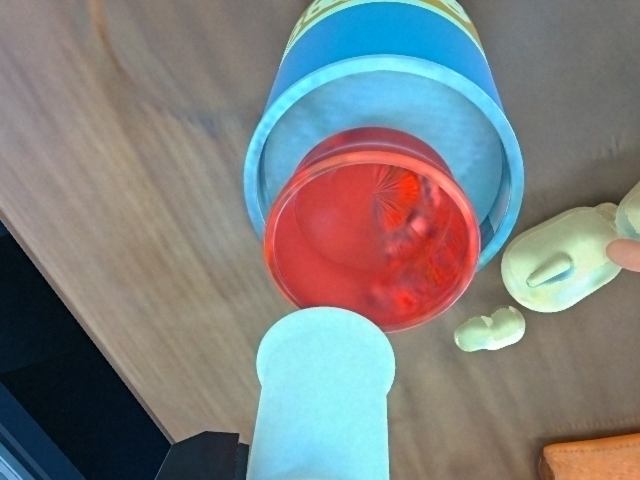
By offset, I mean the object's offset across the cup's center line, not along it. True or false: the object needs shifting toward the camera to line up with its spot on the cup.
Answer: True

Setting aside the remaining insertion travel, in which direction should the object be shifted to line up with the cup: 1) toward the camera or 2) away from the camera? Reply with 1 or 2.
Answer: 1

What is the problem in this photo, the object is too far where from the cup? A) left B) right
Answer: A

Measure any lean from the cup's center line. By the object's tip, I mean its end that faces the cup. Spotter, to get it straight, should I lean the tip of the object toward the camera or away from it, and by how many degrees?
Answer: Toward the camera, 4.3°

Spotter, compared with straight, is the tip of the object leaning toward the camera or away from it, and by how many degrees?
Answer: Away from the camera, 4.3°

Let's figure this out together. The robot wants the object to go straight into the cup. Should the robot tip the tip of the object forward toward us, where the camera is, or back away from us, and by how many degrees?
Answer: Forward toward us, 4.3 degrees.
